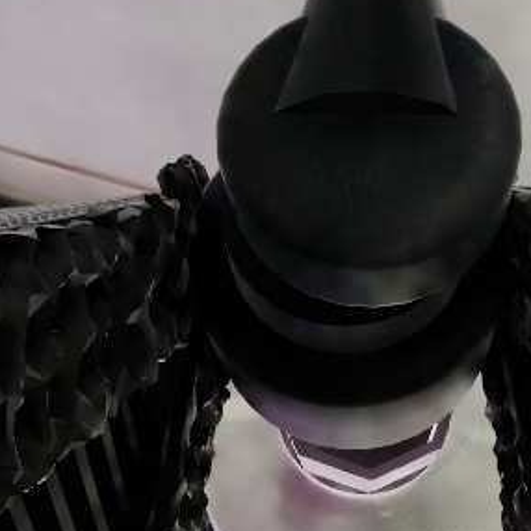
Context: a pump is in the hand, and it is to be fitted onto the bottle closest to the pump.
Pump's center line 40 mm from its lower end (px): [343, 97]
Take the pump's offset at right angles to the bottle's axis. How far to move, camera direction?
3 mm toward the camera.
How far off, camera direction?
3 mm too far from the camera.
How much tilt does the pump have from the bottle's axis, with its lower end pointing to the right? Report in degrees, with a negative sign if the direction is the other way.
1
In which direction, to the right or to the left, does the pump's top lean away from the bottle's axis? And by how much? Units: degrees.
Left, 1°
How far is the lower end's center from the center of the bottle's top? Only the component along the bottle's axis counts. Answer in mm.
Can't tell exactly from nearly end-on: probably 10 to 22 mm. A look from the side would settle it.
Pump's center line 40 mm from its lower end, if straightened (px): [355, 100]
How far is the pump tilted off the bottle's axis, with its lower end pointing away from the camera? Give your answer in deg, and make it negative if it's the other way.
0
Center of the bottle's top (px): [365, 384]
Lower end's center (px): [352, 309]
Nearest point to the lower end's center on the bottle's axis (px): [369, 338]
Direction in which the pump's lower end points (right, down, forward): [-0.02, 0.51, 0.86]
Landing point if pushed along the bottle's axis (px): [351, 360]
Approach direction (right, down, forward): [-0.04, 0.51, 0.86]
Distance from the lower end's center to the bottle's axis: 4 mm
